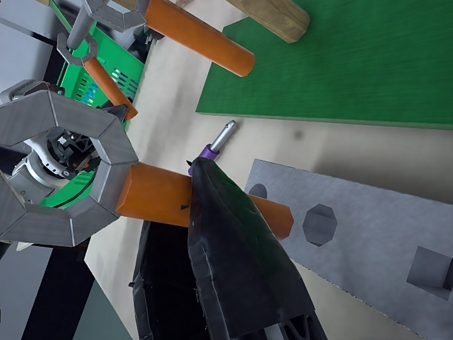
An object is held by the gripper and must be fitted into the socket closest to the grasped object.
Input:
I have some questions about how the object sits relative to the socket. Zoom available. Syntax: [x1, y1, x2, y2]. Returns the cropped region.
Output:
[240, 190, 370, 320]
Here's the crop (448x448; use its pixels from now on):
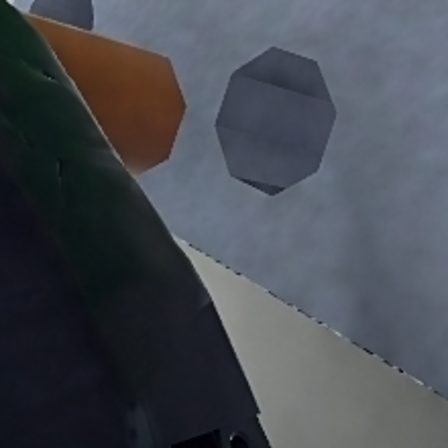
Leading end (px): (130, 111)
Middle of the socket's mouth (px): (272, 119)
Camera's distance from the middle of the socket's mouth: 14.8 cm
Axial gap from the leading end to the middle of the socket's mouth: 22 mm
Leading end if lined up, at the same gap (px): (148, 85)
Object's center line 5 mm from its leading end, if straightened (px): (99, 103)
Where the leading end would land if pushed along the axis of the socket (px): (255, 142)

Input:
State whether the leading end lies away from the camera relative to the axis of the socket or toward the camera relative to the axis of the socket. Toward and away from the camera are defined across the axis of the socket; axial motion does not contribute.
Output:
Away

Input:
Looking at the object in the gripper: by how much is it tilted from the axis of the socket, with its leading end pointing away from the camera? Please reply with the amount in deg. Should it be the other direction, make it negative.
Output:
8
